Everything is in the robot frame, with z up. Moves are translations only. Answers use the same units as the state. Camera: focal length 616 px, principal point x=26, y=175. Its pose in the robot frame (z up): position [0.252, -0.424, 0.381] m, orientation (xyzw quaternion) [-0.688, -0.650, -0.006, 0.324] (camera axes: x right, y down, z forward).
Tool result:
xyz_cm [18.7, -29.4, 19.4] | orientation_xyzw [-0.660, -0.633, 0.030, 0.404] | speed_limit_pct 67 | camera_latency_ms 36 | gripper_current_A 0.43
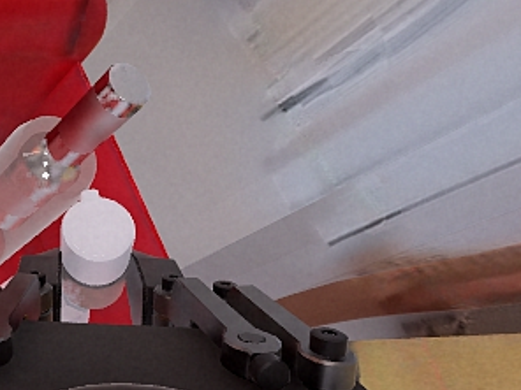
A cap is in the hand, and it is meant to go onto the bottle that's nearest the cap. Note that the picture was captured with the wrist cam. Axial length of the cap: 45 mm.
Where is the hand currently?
[18.7, -29.4, 19.4]

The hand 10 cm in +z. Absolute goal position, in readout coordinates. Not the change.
[18.7, -29.4, 29.4]
